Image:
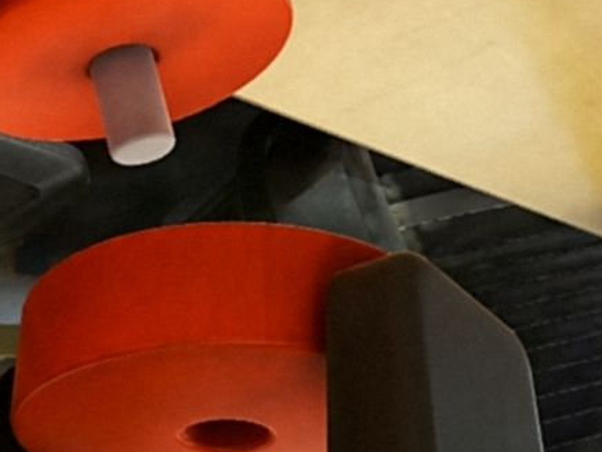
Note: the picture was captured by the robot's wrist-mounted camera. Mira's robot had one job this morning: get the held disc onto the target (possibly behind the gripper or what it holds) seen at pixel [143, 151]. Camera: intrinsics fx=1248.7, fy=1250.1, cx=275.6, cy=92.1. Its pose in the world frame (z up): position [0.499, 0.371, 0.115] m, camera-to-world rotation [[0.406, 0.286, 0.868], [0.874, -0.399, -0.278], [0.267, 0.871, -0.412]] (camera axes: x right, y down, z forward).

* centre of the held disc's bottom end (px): (233, 322)
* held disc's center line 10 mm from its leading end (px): (232, 432)
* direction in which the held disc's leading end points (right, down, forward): [-0.01, -0.82, 0.58]
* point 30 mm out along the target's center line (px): (215, 439)
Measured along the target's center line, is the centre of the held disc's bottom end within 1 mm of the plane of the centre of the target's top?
no
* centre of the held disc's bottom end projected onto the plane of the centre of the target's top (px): (174, 100)
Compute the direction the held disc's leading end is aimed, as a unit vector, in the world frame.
[0.26, 0.15, -0.95]
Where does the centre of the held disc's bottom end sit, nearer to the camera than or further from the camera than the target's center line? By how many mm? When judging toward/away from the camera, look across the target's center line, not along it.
10 mm nearer
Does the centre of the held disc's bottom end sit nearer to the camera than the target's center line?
yes
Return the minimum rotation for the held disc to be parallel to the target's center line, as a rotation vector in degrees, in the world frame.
[-9, 15, 0]
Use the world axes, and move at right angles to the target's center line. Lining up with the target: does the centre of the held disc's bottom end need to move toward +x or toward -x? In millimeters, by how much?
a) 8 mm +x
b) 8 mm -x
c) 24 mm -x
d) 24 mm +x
a
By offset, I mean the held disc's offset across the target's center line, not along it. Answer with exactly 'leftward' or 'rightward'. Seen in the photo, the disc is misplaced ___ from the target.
rightward
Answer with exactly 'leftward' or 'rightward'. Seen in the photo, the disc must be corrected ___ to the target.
leftward
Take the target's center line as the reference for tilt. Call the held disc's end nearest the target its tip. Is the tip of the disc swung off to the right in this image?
Yes.
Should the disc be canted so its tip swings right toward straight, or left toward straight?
Left
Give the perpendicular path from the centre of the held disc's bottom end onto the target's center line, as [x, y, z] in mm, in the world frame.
[7.5, -8.0, 0.0]
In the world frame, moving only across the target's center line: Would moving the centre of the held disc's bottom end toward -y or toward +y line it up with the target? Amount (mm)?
8 mm -y
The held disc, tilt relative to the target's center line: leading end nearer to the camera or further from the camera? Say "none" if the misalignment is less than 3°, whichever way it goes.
further
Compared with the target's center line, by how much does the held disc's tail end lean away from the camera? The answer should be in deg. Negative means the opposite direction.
-10.7
